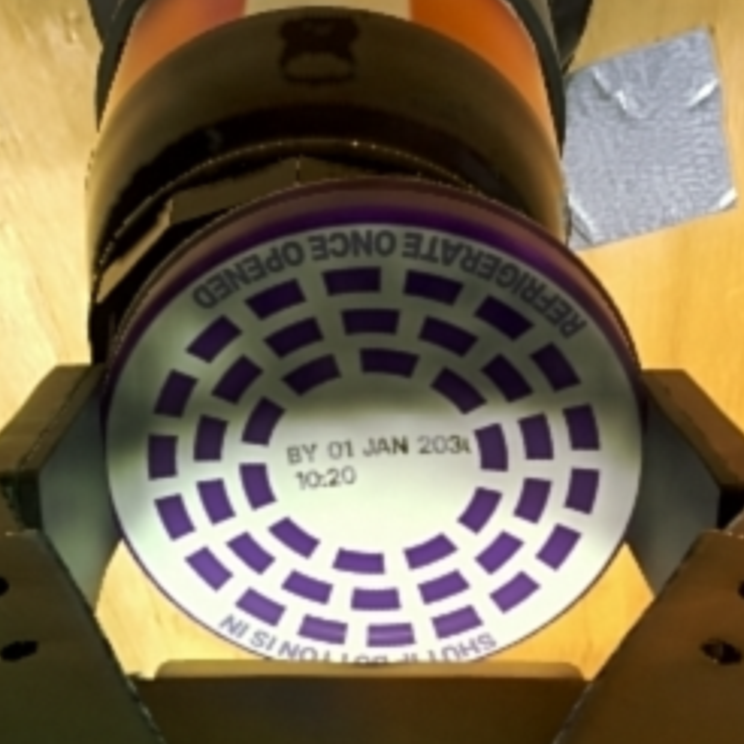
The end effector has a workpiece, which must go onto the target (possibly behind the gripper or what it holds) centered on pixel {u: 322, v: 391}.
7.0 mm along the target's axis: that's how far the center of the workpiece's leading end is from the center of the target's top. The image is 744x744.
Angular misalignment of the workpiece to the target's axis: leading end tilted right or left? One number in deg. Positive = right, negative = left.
1

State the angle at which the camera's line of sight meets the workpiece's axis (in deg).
32

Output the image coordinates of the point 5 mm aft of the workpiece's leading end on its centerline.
[373, 454]

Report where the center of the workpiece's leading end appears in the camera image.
[373, 432]

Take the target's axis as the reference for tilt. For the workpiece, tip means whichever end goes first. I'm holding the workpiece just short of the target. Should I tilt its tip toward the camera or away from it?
Toward the camera.

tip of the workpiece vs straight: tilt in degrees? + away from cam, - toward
+11°

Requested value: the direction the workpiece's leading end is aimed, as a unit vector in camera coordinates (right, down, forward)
[0.01, -0.51, 0.86]

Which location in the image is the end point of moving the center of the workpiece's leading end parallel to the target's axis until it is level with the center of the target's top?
[373, 395]

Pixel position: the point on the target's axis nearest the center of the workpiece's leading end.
[321, 428]

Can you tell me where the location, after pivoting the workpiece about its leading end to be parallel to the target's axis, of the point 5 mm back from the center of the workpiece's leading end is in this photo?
[374, 460]

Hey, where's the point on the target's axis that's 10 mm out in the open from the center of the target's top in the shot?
[320, 445]
